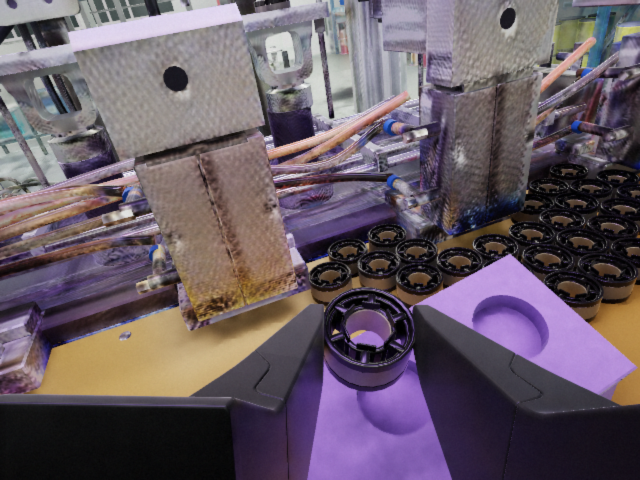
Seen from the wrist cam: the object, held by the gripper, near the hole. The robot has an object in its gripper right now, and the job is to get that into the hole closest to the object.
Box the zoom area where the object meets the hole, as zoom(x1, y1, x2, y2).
zoom(250, 230, 500, 480)
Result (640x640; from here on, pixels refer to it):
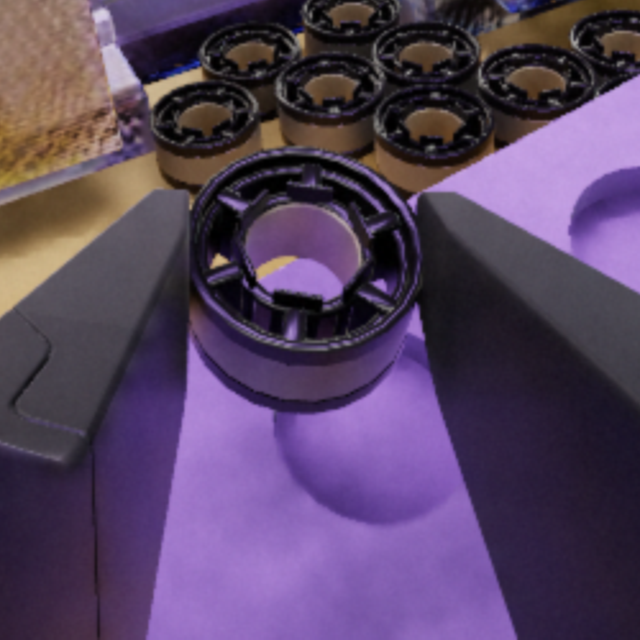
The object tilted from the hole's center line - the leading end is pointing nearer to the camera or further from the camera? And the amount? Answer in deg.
Nearer, 5.5°
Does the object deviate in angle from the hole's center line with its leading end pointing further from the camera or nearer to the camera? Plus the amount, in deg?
Nearer, 5.5°
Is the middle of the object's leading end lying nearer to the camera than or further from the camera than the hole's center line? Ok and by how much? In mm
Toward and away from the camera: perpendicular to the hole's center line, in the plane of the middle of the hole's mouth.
Further, 1.8 mm
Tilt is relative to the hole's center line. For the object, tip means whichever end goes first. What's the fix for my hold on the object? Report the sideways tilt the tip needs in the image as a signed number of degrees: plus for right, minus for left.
4.8°
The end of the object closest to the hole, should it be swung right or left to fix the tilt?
It should be swung right.
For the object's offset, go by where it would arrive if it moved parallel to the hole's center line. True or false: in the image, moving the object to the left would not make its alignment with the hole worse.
False
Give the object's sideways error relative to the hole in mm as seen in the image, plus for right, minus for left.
-10.0 mm
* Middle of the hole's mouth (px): (371, 416)
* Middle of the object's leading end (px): (294, 306)
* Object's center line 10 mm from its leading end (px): (301, 259)
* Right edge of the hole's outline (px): (474, 427)
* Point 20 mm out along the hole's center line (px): (378, 359)
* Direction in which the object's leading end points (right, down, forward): [0.01, 0.71, 0.71]
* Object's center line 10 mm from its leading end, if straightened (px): (293, 266)
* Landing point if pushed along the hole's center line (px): (298, 396)
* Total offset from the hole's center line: 10.2 mm
